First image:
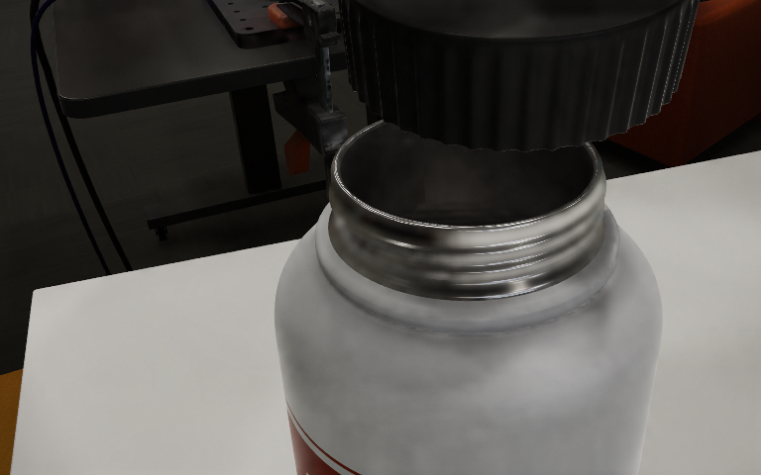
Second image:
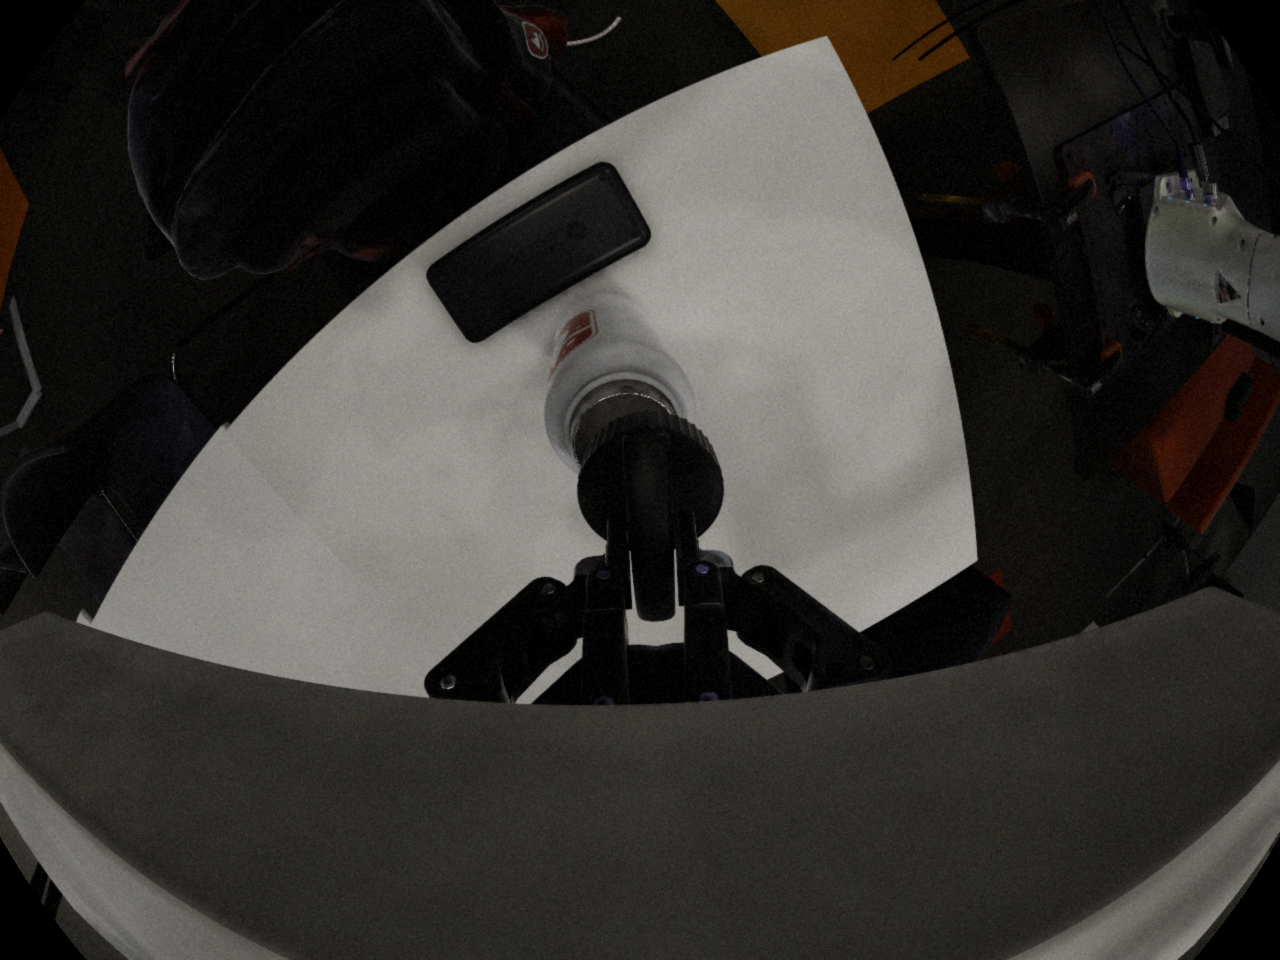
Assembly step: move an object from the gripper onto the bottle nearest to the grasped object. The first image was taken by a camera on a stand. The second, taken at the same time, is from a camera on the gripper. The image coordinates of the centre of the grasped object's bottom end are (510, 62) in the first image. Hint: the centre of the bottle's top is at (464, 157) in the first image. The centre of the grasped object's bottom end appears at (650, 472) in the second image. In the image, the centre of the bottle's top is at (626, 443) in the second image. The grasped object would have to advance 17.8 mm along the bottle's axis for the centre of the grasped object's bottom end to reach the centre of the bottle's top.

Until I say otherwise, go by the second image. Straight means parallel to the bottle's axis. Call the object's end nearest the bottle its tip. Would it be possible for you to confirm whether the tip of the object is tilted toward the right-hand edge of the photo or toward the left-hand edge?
It is tilted toward the right-hand edge.

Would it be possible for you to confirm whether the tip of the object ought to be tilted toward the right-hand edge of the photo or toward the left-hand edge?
It ought to be tilted toward the left-hand edge.

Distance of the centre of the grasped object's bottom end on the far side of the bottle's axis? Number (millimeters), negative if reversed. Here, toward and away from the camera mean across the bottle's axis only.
9.8

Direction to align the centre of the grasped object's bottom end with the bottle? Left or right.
Left

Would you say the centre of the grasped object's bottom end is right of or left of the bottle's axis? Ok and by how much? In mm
8.1 mm right
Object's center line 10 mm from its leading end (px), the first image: (512, 17)
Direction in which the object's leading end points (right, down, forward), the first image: [0.06, 0.77, 0.64]
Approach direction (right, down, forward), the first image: [0.05, 0.84, 0.54]
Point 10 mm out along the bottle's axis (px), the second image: (628, 452)
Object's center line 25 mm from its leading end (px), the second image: (650, 499)
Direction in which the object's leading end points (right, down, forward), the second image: [0.00, -0.51, 0.86]
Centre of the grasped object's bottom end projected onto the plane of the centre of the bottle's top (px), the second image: (645, 456)
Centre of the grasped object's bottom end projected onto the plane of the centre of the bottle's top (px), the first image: (507, 139)
